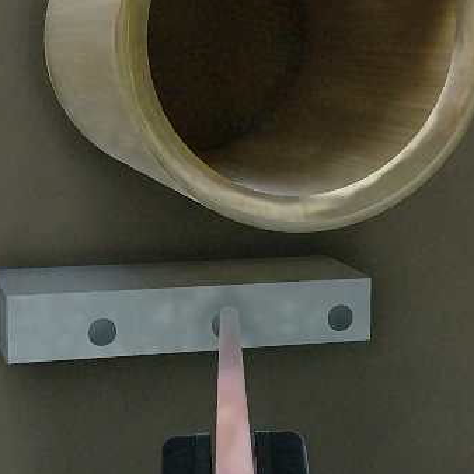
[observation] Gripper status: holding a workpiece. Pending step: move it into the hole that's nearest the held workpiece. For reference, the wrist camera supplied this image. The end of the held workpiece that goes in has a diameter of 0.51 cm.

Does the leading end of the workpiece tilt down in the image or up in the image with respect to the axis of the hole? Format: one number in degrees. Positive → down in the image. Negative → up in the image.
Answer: 1
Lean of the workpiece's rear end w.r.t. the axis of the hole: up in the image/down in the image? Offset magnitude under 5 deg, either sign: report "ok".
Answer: ok
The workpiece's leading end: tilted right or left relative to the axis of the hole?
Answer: right
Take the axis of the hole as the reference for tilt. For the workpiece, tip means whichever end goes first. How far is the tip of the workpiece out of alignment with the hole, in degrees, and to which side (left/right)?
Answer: 14 degrees, right
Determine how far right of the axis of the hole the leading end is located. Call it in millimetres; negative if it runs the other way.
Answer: 0
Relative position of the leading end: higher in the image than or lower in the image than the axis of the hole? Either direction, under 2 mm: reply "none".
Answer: higher
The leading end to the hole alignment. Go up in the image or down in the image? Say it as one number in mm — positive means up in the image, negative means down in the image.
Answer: -4
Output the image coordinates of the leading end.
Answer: (228,313)
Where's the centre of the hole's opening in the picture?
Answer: (224,324)
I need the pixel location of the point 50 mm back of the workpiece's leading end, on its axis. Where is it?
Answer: (230,352)
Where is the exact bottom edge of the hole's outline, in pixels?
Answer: (224,338)
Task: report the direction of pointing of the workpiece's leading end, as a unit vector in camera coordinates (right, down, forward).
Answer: [-0.09, -0.08, 0.99]
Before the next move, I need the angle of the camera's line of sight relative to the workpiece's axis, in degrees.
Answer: 10 deg
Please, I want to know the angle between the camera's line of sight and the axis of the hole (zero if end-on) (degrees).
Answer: 18 deg
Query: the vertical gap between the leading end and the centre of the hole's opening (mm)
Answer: 3 mm
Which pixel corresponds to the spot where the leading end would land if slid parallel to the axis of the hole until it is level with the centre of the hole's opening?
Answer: (226,311)
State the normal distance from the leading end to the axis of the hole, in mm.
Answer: 4 mm
